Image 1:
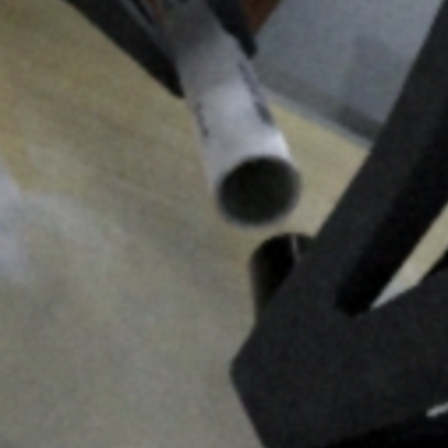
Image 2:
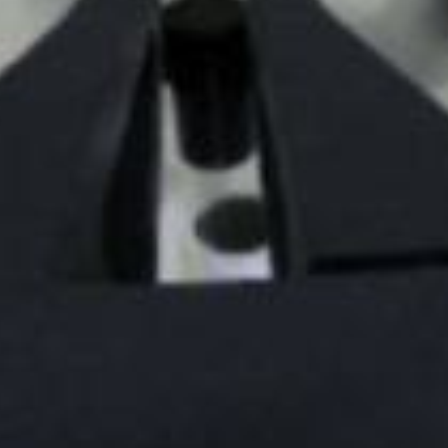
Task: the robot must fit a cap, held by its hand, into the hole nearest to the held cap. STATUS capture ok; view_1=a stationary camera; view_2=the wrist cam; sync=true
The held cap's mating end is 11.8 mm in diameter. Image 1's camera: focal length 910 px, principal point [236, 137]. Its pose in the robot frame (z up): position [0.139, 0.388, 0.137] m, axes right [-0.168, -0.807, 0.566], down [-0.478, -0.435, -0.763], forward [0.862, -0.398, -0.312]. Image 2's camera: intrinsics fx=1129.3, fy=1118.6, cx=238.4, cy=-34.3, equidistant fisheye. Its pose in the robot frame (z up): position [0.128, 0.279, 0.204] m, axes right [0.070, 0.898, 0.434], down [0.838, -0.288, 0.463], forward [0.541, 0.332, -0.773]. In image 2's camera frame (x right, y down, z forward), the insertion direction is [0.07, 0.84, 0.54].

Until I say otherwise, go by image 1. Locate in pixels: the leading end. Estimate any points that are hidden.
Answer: [288, 263]
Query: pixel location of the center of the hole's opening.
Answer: [257, 193]
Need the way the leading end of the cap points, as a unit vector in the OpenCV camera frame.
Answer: [-0.09, -0.52, 0.85]
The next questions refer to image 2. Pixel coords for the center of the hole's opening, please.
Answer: [238, 222]
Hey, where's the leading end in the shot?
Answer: [217, 149]
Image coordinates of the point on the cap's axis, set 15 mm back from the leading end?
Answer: [209, 64]
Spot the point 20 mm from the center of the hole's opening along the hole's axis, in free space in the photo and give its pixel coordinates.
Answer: [229, 129]
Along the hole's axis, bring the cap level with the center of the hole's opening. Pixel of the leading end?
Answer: [225, 224]
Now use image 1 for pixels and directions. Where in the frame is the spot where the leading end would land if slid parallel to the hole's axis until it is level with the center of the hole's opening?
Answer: [265, 201]
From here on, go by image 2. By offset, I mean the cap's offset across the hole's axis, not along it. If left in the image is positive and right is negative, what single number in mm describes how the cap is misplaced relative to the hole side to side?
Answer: +2.1 mm
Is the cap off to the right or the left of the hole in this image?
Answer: The left
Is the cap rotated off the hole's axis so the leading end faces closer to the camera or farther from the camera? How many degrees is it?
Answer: 5° closer
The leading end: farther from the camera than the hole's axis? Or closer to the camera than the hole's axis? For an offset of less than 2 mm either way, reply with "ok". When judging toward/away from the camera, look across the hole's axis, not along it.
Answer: ok
